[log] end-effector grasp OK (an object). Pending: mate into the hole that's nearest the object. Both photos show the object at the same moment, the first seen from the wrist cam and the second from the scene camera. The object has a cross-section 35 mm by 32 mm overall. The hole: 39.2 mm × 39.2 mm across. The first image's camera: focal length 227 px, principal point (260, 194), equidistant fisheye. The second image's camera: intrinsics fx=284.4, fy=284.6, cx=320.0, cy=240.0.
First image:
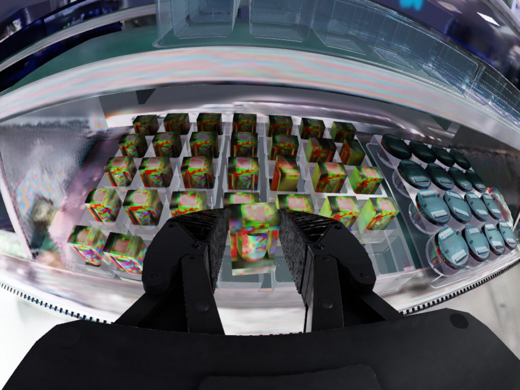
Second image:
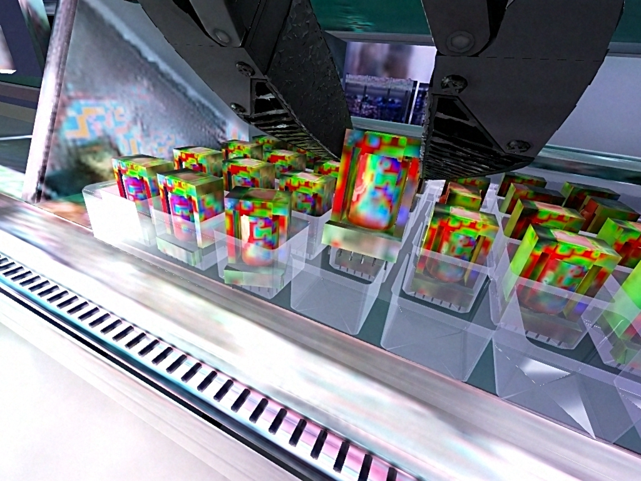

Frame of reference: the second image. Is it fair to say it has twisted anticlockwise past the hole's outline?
Yes

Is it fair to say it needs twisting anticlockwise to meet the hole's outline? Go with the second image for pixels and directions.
No

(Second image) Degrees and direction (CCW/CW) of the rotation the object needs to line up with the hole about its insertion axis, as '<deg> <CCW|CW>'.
5.8 CW

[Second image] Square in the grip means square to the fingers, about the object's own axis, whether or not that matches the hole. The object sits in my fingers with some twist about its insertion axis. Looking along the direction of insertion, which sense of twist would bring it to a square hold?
Clockwise

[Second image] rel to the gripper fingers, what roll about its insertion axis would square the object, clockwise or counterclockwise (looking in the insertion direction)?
clockwise

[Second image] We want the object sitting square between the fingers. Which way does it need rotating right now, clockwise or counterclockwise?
It needs rotating clockwise, by 5.7°.

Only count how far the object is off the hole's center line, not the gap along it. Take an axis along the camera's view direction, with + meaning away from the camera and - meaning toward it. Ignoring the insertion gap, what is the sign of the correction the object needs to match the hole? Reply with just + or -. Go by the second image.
+

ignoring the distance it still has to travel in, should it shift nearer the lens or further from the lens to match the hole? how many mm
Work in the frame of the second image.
further from the lens, 3 mm

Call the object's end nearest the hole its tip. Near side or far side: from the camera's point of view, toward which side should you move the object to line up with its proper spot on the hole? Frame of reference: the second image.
Far side

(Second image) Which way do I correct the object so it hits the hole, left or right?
left

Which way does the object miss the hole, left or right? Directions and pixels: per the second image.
right

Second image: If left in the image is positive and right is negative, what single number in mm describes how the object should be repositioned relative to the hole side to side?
+9 mm

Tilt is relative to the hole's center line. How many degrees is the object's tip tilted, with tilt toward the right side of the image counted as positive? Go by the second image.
-1.9°

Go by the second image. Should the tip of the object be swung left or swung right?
It should be swung right.

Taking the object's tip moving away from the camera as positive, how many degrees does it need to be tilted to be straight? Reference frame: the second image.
8.8°

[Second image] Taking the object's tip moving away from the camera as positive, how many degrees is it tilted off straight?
-8.8°
